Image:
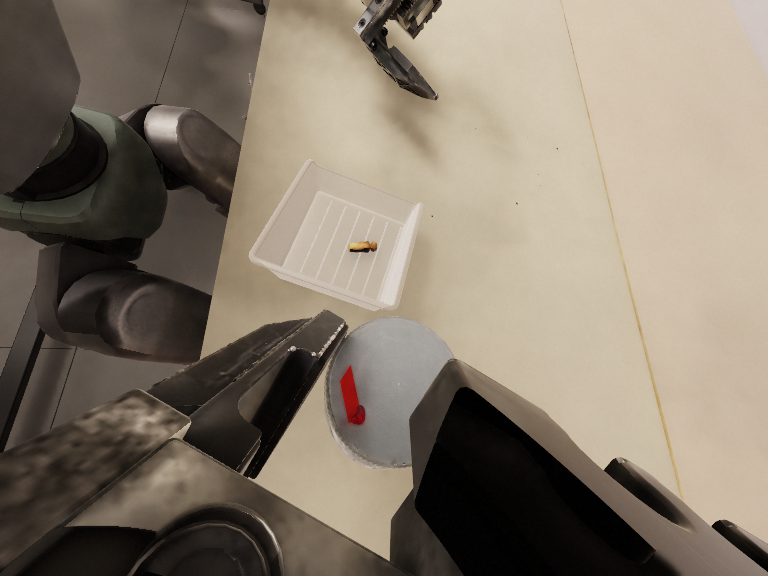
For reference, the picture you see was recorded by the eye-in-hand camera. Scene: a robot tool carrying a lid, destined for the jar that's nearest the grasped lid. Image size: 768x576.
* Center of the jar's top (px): [389, 406]
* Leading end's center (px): [392, 385]
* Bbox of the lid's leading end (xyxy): [324, 321, 454, 464]
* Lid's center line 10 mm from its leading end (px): [400, 384]
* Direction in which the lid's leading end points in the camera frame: [-0.24, 0.38, 0.89]
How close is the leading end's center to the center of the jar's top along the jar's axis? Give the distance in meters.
Can't tell exactly when looking along the axis: roughly 0.0000 to 0.0070 m. A look from the side would help.
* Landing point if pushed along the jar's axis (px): [390, 384]
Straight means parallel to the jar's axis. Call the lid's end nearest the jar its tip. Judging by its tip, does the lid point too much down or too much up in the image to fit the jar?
down
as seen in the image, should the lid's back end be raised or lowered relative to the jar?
it should be lowered.
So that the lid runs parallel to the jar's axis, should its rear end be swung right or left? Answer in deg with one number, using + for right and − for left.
-3
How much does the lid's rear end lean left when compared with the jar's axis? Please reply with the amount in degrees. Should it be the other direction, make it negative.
-3
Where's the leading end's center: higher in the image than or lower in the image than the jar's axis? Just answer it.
Higher
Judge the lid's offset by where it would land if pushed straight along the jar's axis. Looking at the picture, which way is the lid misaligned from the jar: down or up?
Up
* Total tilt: 8°
